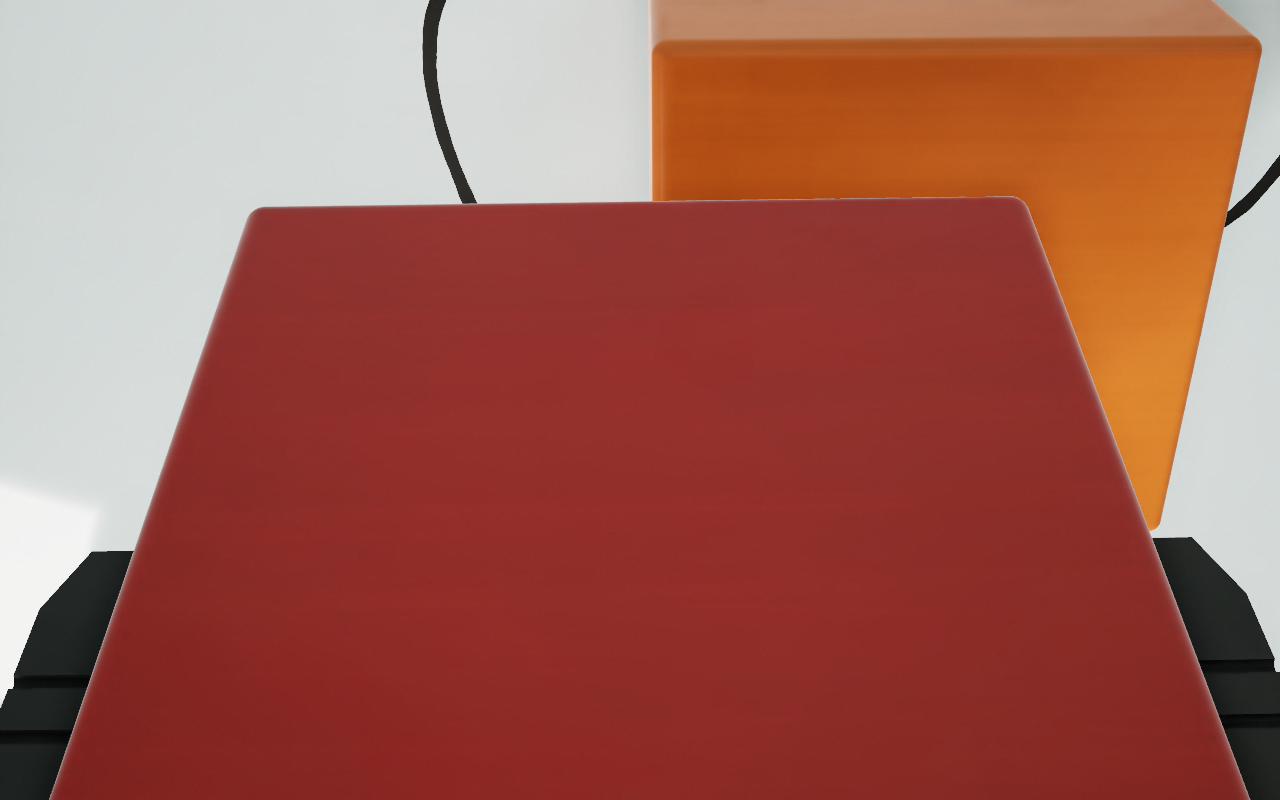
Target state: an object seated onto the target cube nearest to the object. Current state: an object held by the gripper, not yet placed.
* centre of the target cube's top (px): (931, 316)
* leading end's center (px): (640, 474)
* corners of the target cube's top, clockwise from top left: (651, 46), (1269, 42), (1163, 539), (653, 542)
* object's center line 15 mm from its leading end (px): (643, 629)
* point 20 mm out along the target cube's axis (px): (974, 435)
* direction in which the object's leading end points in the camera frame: [-0.01, -0.65, 0.76]
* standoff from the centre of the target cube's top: 25.1 mm
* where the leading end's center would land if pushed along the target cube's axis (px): (641, 319)
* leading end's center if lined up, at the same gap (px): (987, 472)

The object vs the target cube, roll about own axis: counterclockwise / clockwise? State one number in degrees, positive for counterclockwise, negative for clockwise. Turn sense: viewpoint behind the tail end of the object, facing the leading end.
0

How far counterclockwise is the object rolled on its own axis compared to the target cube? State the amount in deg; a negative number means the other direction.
0

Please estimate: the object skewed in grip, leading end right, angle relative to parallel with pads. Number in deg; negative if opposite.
0

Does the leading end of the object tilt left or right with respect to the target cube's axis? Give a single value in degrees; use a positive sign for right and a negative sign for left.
1

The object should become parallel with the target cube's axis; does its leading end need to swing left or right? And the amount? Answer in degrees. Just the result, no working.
1° left

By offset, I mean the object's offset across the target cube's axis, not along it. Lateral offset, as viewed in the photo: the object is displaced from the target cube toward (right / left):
Left

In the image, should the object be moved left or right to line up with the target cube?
Right

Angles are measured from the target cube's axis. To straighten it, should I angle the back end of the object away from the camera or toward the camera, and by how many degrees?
Toward the camera, 10 degrees

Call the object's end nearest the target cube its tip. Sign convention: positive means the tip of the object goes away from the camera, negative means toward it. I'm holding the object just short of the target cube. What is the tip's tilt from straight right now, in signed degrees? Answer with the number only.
-10
